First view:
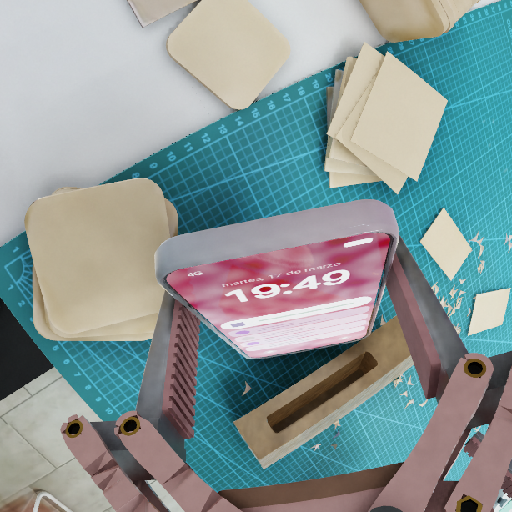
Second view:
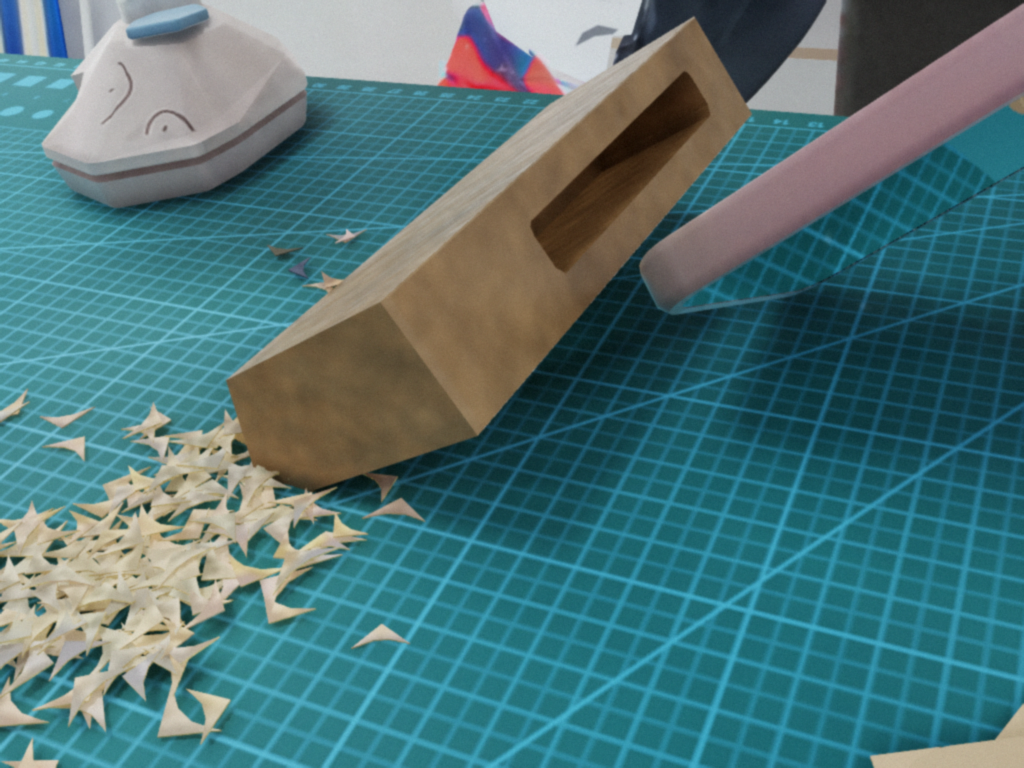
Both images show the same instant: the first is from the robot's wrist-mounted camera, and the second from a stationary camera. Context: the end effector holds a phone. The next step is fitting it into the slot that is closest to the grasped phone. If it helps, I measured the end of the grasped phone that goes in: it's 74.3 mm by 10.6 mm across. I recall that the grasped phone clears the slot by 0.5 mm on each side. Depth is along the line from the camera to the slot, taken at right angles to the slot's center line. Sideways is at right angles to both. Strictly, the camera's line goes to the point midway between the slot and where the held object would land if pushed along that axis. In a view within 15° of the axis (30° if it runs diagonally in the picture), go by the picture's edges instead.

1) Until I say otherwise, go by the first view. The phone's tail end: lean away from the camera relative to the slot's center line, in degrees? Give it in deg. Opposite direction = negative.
-12

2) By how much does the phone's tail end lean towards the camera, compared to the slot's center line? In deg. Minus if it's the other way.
+12

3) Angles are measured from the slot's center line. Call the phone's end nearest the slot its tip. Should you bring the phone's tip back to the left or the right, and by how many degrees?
The left, 4°

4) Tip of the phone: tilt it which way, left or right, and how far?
4° to the left

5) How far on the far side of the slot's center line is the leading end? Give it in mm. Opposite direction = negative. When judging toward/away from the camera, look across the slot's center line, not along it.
+26

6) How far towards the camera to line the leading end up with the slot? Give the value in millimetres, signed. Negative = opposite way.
+26

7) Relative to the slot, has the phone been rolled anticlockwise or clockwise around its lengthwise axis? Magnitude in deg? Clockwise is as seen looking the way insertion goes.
25 degrees clockwise

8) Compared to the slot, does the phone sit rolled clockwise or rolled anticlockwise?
Clockwise
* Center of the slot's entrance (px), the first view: (323, 391)
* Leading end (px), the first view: (307, 342)
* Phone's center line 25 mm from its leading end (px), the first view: (304, 333)
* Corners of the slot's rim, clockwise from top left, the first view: (264, 418), (367, 349), (379, 364), (275, 434)
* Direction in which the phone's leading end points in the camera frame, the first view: [0.09, 0.43, 0.90]
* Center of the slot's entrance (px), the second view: (630, 162)
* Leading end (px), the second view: (718, 285)
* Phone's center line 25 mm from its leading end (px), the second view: (824, 221)
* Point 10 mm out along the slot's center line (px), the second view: (668, 142)
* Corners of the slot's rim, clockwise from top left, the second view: (527, 225), (686, 68), (712, 112), (562, 277)
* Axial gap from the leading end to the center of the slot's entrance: 8 mm
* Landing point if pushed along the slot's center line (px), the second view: (689, 296)
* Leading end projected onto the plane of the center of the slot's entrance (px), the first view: (306, 347)

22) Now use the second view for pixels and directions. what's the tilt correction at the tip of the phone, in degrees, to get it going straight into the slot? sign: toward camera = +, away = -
-9°

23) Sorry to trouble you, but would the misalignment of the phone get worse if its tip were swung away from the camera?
No
